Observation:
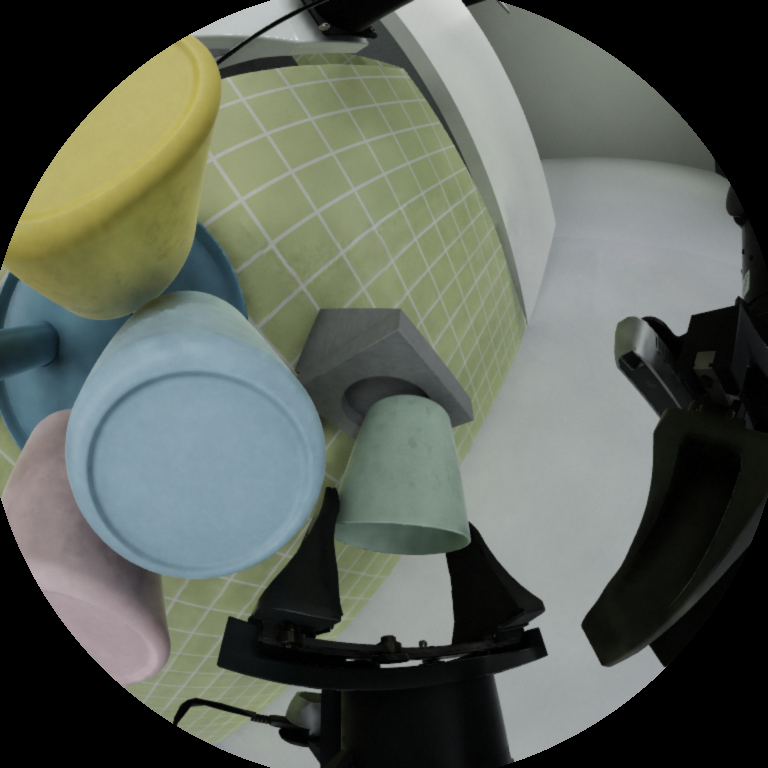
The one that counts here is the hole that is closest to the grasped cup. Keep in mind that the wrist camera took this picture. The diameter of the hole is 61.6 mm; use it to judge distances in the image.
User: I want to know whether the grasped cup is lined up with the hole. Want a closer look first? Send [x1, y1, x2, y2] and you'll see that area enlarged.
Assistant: [260, 280, 560, 580]
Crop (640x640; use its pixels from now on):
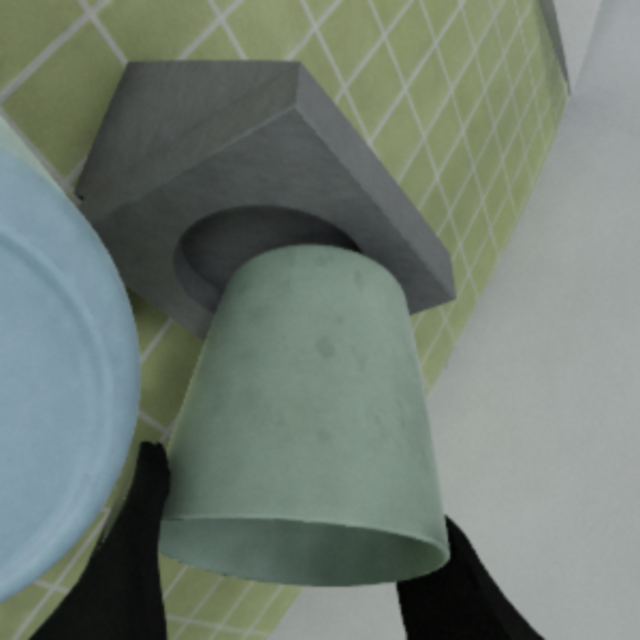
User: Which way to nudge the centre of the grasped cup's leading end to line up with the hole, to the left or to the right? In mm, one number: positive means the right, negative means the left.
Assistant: -14.9
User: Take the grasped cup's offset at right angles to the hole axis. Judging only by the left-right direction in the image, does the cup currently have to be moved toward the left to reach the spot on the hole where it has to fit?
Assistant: Yes
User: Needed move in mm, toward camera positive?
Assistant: 5.5 mm
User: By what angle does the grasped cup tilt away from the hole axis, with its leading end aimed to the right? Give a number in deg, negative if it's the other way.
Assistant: 0
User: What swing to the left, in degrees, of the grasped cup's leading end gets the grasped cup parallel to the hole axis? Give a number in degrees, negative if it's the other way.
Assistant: 0
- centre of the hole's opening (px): (269, 275)
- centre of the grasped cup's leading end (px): (314, 298)
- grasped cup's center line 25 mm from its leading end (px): (310, 366)
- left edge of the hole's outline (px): (173, 266)
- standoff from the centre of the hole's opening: 3.6 mm
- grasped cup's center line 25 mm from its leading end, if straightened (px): (310, 367)
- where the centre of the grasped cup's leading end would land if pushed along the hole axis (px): (315, 289)
